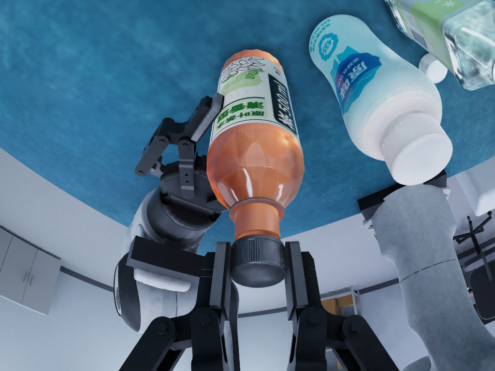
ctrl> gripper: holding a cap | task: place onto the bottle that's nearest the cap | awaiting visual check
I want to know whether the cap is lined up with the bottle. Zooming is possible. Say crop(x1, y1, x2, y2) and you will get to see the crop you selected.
crop(200, 190, 300, 290)
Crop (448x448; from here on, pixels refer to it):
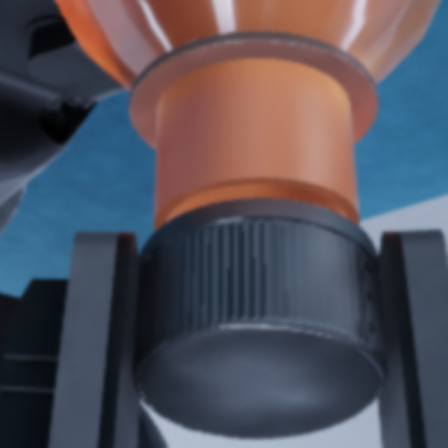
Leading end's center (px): (258,268)
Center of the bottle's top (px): (256,227)
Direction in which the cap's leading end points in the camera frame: [0.01, -0.66, 0.75]
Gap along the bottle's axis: 3.1 mm
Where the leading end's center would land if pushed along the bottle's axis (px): (257,246)
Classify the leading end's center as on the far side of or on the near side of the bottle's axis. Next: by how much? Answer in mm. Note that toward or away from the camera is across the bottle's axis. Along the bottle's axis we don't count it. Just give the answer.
5.4 mm to the far side
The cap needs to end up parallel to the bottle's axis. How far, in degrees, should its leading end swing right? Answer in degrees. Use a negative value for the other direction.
-1
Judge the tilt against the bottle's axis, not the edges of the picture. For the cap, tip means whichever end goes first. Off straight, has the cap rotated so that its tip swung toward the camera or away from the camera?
Away from the camera
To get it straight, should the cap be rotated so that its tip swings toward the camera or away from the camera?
Toward the camera
